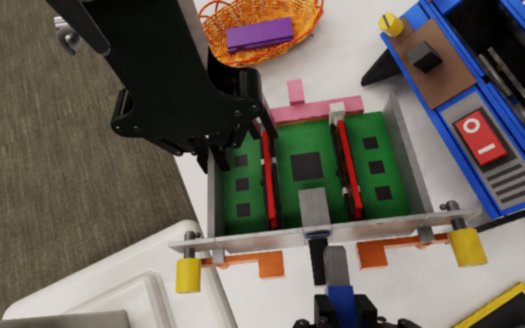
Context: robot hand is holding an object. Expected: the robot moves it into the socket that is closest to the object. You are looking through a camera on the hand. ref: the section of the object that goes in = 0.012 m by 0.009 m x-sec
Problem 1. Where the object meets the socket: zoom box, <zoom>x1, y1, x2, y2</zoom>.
<zoom>280, 208, 400, 328</zoom>
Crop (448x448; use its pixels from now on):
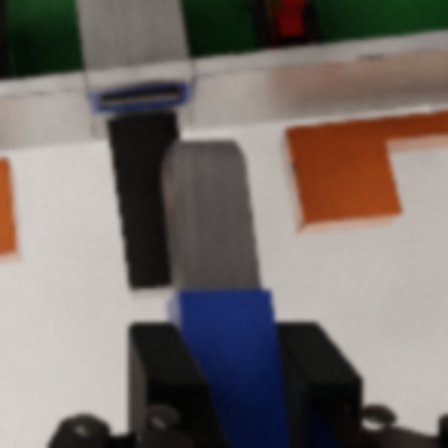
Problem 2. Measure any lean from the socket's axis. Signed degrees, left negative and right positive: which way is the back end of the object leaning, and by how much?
-3°
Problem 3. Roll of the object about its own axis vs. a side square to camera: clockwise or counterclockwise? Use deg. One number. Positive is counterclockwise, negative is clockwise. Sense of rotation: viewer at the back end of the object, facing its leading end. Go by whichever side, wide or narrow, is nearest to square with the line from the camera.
-12
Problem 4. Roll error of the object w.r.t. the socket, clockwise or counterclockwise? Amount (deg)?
9° clockwise
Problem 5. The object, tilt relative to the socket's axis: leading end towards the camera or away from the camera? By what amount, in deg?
2° away
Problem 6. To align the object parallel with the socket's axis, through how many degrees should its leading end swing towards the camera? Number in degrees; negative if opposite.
+2
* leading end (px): (200, 144)
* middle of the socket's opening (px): (141, 98)
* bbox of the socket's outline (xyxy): [100, 86, 182, 110]
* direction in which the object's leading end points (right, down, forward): [-0.01, -0.88, 0.48]
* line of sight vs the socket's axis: 76°
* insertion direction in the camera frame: [-0.06, -0.89, 0.46]
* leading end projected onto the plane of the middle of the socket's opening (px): (192, 95)
